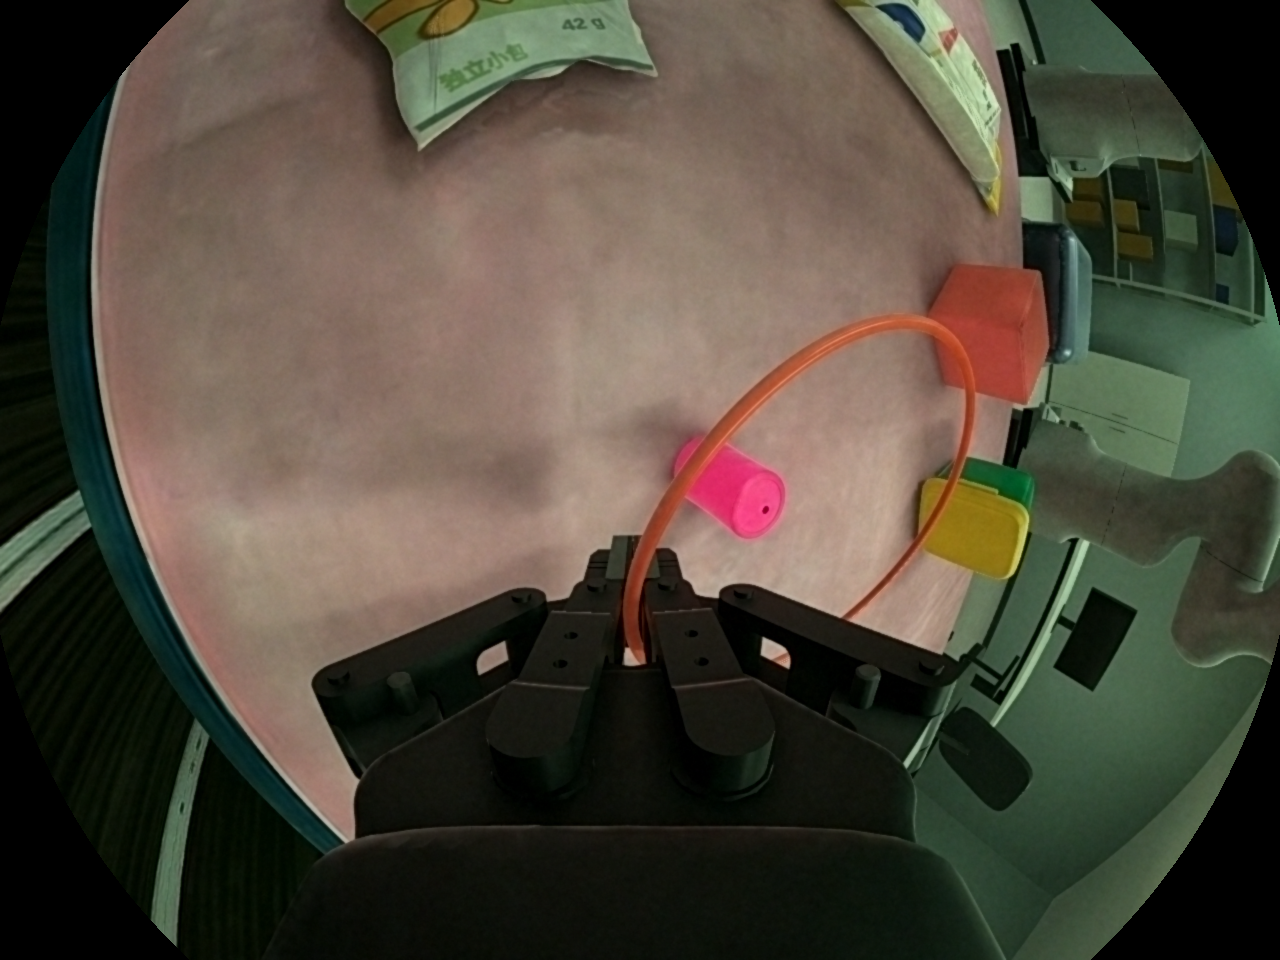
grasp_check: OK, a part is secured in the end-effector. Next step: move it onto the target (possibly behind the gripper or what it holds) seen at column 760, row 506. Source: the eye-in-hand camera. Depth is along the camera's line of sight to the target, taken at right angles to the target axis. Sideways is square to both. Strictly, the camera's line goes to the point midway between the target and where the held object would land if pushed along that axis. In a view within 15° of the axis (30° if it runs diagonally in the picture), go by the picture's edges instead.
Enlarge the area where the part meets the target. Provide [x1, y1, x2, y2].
[530, 180, 1130, 780]
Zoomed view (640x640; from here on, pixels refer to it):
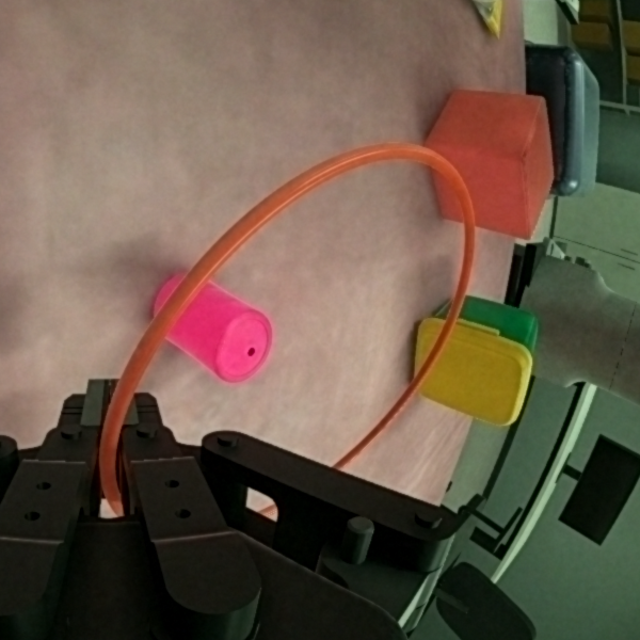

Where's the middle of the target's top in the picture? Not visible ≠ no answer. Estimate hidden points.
(245, 348)

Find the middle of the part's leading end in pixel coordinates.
(323, 378)

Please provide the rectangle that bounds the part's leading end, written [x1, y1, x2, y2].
[98, 141, 468, 533]

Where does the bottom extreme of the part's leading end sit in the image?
(175, 533)

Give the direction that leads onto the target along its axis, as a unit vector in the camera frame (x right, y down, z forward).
[-0.44, -0.31, 0.84]

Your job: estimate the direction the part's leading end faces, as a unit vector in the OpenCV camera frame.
[-0.39, -0.55, 0.74]

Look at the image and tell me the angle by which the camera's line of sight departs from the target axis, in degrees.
48°

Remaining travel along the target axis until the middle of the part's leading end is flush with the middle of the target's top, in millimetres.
35.9 mm

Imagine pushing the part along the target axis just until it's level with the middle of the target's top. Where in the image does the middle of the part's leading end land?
(248, 337)
